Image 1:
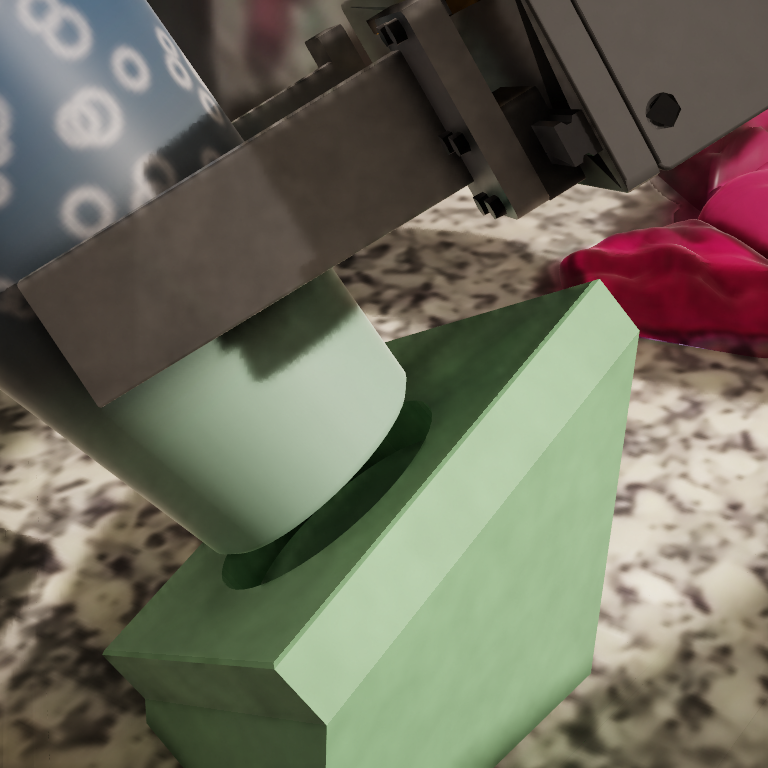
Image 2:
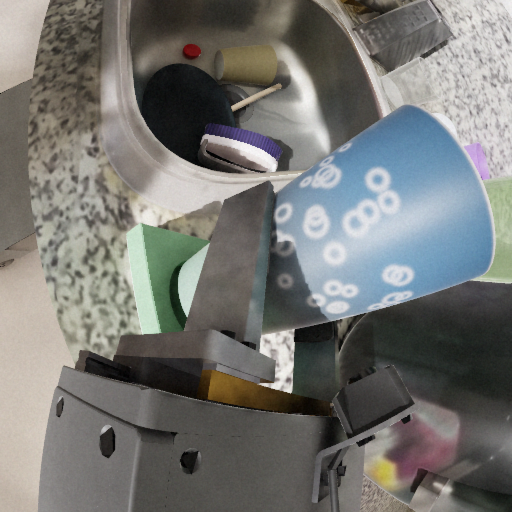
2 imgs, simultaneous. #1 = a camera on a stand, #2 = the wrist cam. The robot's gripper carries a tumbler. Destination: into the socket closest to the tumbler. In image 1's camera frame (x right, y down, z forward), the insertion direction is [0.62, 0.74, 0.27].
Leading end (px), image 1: (313, 463)
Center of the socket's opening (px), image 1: (325, 491)
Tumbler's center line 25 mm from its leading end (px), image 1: (232, 379)
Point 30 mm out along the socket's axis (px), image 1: (233, 386)
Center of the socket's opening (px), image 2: (203, 301)
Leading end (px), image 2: (208, 299)
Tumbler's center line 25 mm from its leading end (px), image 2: (241, 285)
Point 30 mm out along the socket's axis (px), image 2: (241, 287)
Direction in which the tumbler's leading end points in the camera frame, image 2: [-0.83, 0.41, 0.38]
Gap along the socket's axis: 7.1 mm
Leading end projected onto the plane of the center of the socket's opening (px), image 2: (200, 302)
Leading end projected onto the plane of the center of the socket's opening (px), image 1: (335, 488)
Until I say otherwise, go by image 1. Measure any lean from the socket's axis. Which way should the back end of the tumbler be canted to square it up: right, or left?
It should be canted right.
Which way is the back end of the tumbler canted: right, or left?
It's canted left.
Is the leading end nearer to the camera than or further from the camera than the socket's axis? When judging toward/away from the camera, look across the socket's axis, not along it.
Nearer
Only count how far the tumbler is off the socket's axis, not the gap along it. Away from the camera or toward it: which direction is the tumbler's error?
Toward the camera.
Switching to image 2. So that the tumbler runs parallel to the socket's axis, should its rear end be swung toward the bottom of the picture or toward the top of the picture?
Down
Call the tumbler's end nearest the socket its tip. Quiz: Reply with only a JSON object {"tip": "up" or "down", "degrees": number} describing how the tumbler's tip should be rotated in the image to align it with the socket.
{"tip": "up", "degrees": 2.4}
